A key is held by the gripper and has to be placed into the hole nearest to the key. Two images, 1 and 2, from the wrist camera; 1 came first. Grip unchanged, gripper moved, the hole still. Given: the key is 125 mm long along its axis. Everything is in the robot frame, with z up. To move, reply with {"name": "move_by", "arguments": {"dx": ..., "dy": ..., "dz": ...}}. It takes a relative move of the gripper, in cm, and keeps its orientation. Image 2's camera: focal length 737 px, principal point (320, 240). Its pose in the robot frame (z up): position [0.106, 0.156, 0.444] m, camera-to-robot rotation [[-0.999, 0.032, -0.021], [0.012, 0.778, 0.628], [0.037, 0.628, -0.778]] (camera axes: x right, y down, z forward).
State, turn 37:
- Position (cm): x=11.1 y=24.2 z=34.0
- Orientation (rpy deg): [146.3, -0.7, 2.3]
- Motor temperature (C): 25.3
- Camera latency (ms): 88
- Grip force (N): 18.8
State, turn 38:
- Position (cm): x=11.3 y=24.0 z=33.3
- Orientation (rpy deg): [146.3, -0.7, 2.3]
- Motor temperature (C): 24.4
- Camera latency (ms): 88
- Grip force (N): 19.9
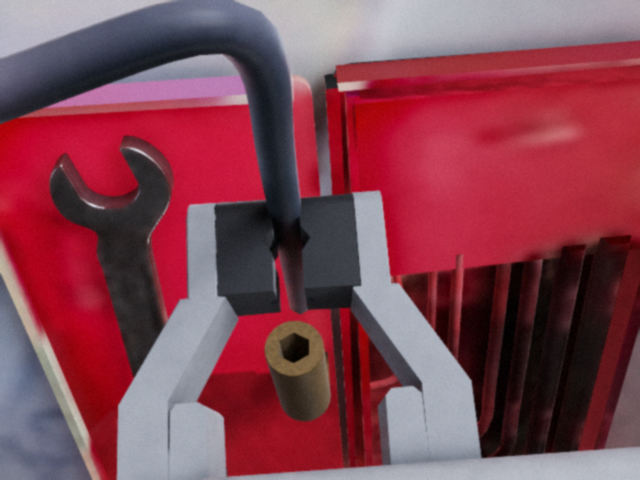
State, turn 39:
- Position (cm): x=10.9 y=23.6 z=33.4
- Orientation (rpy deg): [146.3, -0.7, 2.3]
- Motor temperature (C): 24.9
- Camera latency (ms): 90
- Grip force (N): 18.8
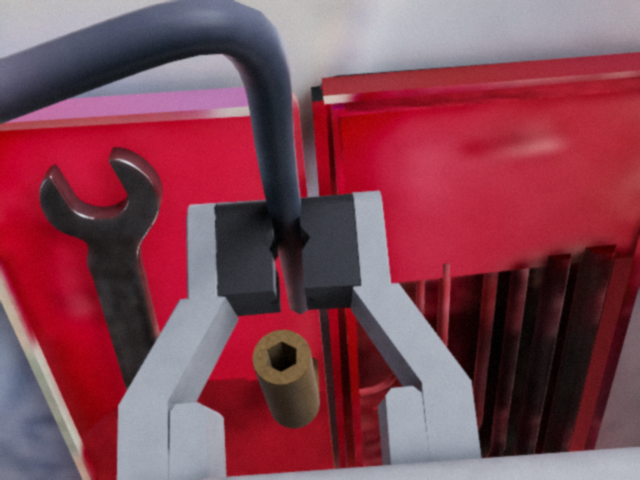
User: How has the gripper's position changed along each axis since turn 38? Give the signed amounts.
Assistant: x=-0.4 y=-0.4 z=0.1
